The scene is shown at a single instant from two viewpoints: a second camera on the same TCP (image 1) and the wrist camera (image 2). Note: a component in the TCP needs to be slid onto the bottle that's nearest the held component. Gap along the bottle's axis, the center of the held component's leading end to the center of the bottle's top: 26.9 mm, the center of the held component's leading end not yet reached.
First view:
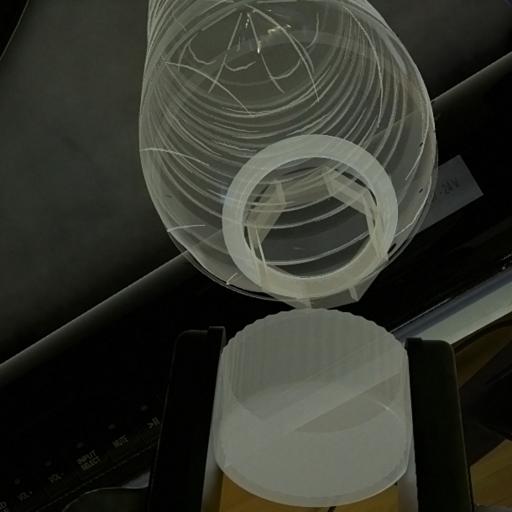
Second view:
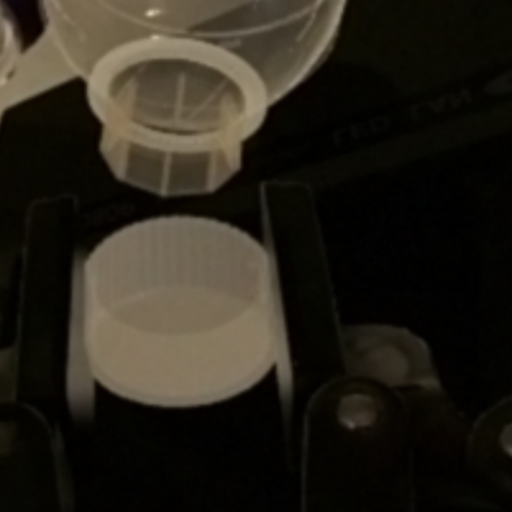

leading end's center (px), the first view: x=314, y=378
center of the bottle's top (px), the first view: x=319, y=253
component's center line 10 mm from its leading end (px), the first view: x=313, y=431
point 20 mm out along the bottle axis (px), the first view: x=337, y=314
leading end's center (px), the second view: x=177, y=282
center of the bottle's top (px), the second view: x=170, y=159
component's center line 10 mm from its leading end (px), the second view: x=180, y=334
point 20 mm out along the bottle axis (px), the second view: x=157, y=262
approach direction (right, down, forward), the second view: [0.07, -0.84, 0.54]
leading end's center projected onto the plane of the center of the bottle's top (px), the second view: x=193, y=137
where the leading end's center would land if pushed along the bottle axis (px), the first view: x=294, y=288
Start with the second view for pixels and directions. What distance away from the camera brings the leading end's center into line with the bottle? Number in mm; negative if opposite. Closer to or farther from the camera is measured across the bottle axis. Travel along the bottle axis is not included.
7
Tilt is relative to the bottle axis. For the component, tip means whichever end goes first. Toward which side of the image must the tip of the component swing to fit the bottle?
Right
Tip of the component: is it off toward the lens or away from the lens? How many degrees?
Away from the lens, 13.9°
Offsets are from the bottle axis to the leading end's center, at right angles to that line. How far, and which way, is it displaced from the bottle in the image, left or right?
3 mm right
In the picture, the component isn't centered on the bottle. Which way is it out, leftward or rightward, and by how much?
Rightward, 3 mm
